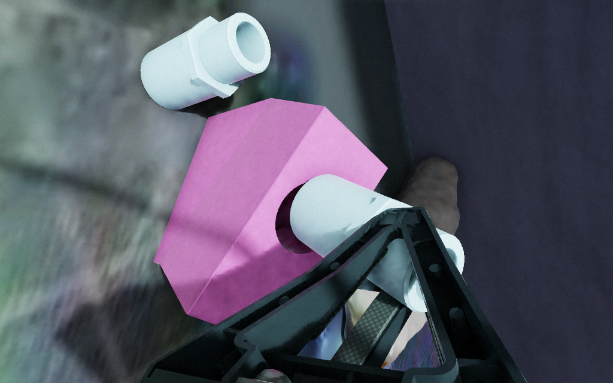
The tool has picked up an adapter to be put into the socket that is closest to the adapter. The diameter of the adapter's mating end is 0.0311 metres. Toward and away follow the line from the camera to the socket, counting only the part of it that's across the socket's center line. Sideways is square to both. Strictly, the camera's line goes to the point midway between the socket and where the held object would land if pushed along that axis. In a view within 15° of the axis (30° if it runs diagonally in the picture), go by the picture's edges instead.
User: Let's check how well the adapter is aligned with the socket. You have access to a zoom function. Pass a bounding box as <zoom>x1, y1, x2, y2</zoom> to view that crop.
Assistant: <zoom>230, 130, 420, 320</zoom>
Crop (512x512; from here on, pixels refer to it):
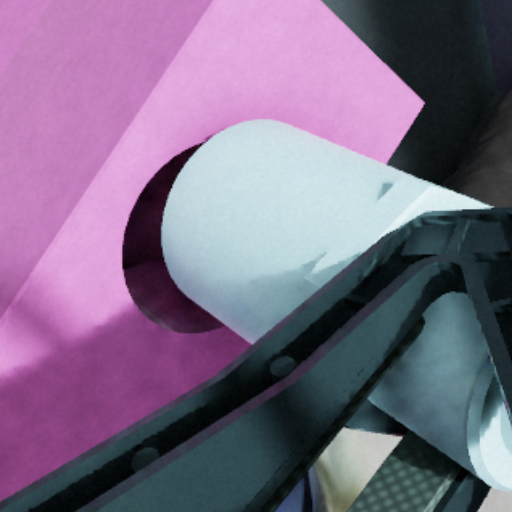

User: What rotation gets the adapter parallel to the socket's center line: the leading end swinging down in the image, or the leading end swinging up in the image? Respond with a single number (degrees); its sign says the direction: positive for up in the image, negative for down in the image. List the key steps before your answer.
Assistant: Leading end at x=247, y=215
30 mm back along its center line: x=372, y=286
If it were straight, that would be at x=373, y=284
The difference has a component of 2.2 px down in the image
At about 7.54 px/mm, that's 2.2 / 7.54 = 0.3 mm
Its tail end leans asin(0.3 / 30) = 1° that way, so its leading end points up in the image
Answer: -1

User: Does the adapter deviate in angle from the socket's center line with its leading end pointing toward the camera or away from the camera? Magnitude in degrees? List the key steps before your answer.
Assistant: If it were straight, the adapter would be seen about 39° from end-on
It's seen about 40° from end-on
Its tail end leans 40 - 39 = 1° away from the camera, so its leading end points toward the camera
Answer: 1° toward

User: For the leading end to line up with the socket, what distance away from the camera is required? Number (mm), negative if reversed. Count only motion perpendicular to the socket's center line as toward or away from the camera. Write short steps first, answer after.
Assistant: Leading end at x=247, y=215, socket at x=213, y=237
Gap along the axis ≈ 2.4 mm
Pushed straight in, it lands at x=238, y=211
Its miss has a component of 8.8 px away from the camera
Scale that way ≈ 4.99 px/mm
Offset = 8.8 / 4.99 = 1.8 mm
Answer: -1.8

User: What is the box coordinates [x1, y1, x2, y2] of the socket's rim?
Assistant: [121, 138, 295, 333]

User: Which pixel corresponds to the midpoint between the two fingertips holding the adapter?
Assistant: x=497, y=316

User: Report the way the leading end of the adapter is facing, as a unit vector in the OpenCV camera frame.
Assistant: [-0.52, -0.28, 0.81]
